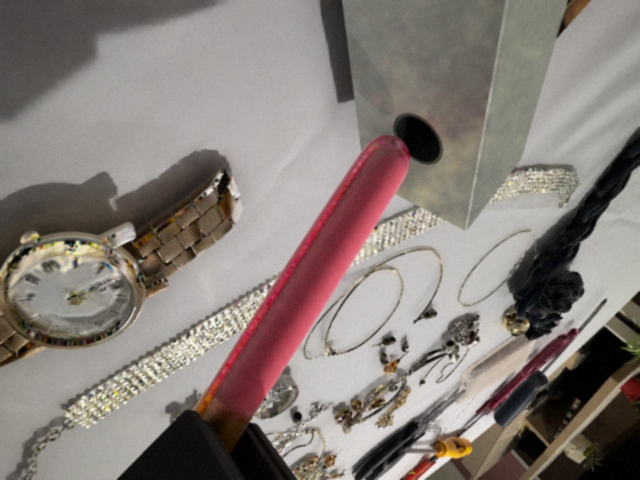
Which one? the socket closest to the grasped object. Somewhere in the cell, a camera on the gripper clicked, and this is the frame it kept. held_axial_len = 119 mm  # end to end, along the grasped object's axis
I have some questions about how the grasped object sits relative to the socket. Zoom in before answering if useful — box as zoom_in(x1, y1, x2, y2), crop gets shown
zoom_in(190, 50, 520, 380)
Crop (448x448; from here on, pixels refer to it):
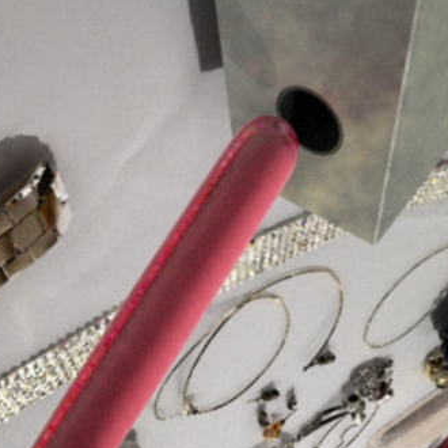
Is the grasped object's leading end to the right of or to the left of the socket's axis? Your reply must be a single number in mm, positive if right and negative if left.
-3.2
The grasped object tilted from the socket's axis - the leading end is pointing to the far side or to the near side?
Near side
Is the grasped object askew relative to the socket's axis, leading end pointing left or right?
Left
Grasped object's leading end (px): [282, 123]
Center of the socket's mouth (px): [308, 122]
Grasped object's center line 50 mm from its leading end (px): [124, 366]
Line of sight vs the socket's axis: 55°
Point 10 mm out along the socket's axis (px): [275, 159]
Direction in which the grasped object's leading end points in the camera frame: [0.54, -0.82, 0.19]
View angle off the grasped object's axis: 64°
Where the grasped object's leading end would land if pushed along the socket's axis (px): [295, 110]
